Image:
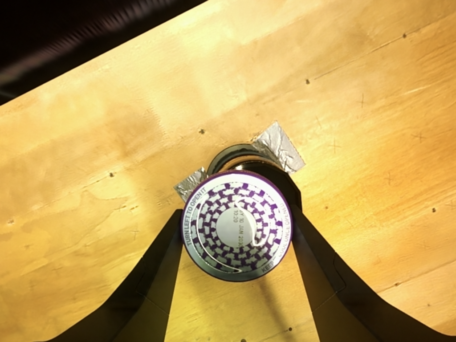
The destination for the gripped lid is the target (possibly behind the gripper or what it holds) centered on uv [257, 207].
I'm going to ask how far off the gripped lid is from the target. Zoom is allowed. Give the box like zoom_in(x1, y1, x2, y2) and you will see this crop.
zoom_in(130, 90, 360, 320)
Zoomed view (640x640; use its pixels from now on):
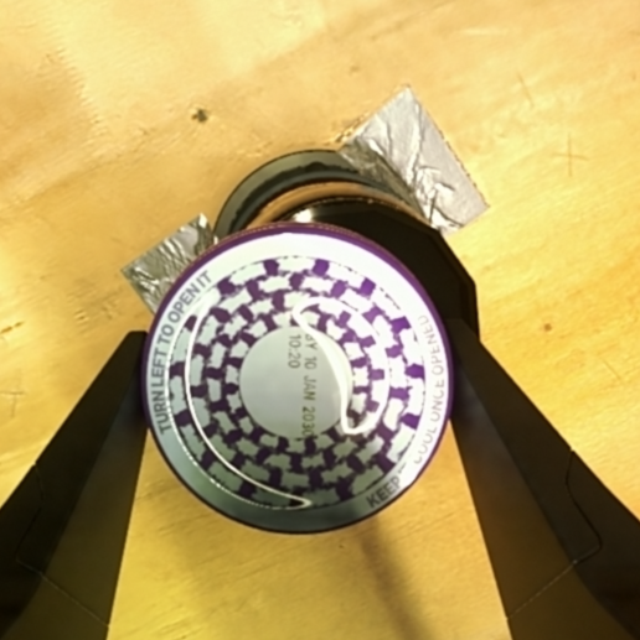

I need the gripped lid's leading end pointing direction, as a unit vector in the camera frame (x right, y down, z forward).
[0.03, -0.03, 1.00]

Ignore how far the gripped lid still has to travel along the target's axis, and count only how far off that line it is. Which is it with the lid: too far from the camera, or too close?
Too far from the camera, 4 mm.

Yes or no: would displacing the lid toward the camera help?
Yes

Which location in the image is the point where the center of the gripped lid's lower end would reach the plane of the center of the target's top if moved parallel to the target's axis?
(294, 360)

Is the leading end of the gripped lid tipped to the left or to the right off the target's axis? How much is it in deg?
0 degrees

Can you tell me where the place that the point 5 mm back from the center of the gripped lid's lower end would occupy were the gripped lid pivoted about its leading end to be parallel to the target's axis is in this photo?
(296, 380)

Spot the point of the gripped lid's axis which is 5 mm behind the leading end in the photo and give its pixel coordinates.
(295, 379)

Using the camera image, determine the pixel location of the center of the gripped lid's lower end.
(295, 372)

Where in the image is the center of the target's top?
(354, 328)
